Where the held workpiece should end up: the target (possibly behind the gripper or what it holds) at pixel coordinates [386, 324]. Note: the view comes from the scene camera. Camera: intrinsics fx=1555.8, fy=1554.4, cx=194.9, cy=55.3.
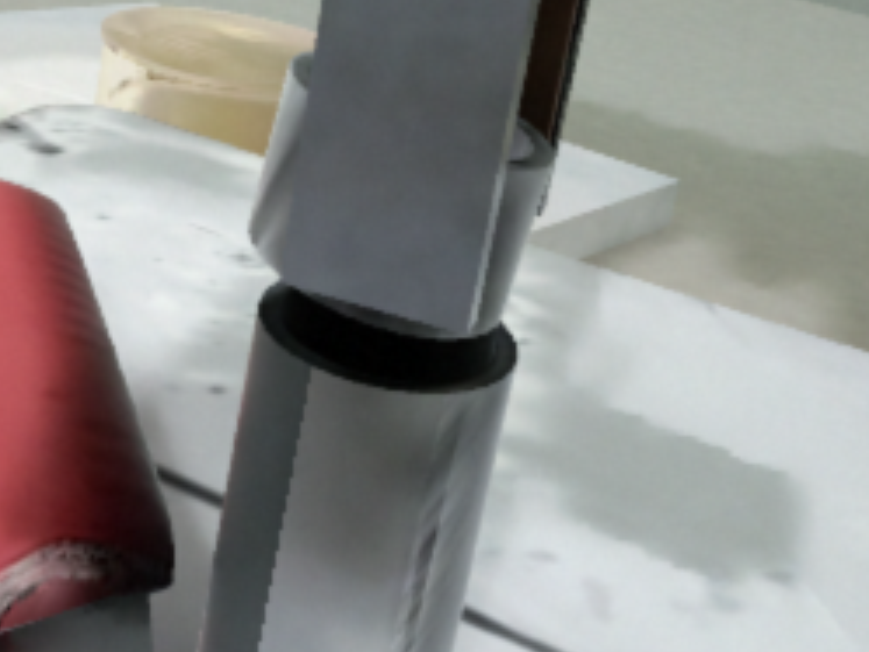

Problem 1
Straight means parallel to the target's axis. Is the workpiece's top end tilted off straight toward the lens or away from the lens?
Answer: Away from the lens, 2 degrees.
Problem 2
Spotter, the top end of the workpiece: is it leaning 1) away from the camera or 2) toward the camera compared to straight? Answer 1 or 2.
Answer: 1
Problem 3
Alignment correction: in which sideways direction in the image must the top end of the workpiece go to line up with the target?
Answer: Left
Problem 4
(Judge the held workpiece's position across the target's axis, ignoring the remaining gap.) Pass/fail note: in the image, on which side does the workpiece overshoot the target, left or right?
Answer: Left
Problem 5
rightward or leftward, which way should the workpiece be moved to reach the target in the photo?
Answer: rightward
